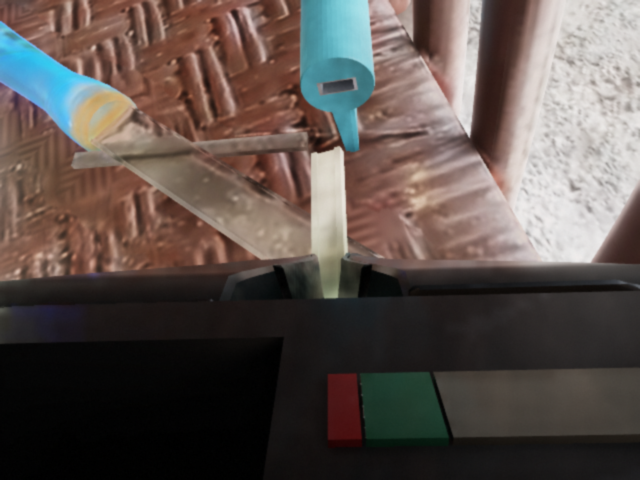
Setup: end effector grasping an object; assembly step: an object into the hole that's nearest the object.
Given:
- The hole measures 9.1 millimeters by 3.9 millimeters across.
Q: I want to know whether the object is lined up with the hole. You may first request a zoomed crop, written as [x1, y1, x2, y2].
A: [200, 40, 420, 260]
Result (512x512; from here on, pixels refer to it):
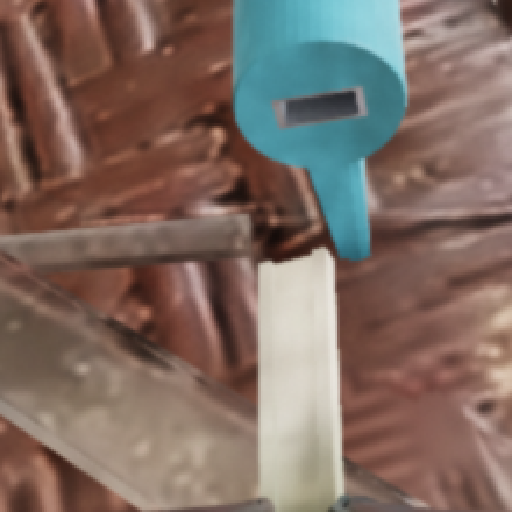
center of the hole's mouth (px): (319, 108)
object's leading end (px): (296, 262)
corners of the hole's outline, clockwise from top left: (279, 102), (355, 90), (359, 114), (285, 125)
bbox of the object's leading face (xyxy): [258, 246, 334, 277]
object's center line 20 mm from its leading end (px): (299, 418)
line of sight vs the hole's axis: 44.2°
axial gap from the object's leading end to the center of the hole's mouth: 23 mm
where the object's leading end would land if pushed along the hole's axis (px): (292, 111)
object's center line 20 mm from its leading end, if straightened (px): (299, 414)
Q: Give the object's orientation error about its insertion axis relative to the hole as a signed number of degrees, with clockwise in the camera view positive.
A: -10.4°
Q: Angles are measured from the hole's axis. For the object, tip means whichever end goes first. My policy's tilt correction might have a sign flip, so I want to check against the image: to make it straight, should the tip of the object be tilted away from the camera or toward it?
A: The tip should be tilted away from the camera.
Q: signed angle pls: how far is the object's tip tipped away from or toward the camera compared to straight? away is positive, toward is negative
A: -2.4°
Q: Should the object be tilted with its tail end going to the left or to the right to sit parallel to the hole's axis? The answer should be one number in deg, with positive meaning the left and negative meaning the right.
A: 0.0
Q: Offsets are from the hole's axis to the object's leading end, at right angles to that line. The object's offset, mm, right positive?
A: -3 mm
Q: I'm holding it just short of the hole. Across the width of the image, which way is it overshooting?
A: To the left.
